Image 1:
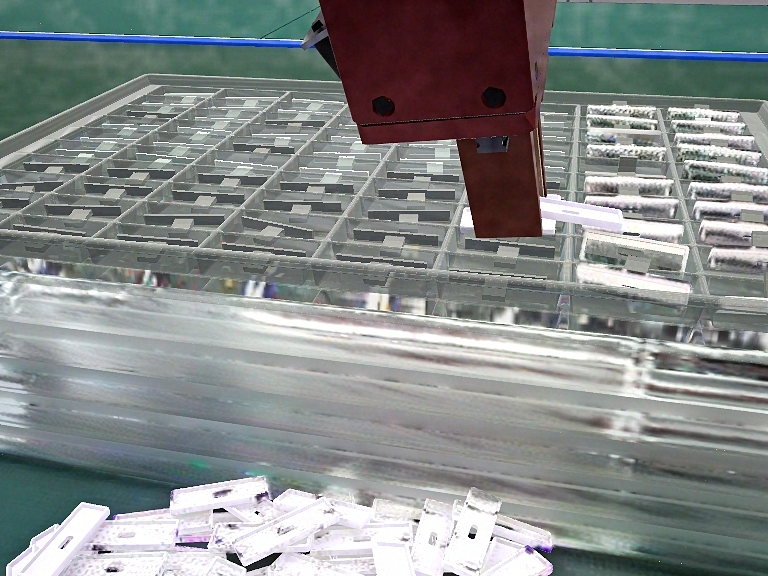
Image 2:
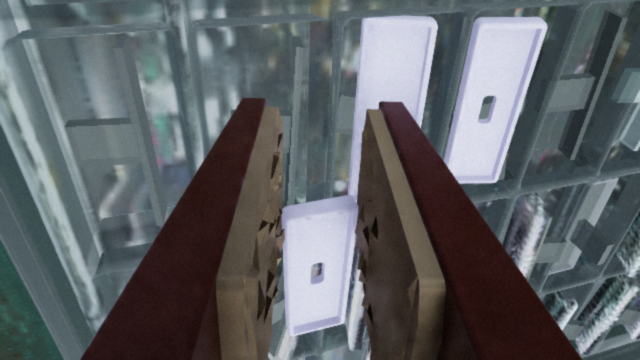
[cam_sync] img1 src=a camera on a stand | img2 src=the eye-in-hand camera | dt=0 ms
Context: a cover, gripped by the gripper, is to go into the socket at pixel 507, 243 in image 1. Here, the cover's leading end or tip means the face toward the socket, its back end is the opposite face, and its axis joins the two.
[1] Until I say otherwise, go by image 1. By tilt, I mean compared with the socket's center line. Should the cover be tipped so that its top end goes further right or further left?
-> left
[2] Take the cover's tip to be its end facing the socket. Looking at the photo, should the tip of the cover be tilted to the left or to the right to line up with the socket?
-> To the right.
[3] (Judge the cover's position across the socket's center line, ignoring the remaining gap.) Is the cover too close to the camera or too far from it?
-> Too far
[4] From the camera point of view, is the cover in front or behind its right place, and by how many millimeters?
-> Behind, 5 mm
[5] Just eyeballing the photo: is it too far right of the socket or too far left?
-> It's too far right.
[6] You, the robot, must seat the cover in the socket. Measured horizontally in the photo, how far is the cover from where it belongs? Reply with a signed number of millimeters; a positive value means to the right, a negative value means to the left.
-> +21 mm
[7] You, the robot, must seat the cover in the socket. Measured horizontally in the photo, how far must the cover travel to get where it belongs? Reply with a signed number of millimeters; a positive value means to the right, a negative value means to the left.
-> -21 mm
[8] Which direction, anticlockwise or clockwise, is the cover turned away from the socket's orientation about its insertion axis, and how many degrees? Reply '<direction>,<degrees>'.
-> anticlockwise,2
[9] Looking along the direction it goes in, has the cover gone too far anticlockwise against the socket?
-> Yes
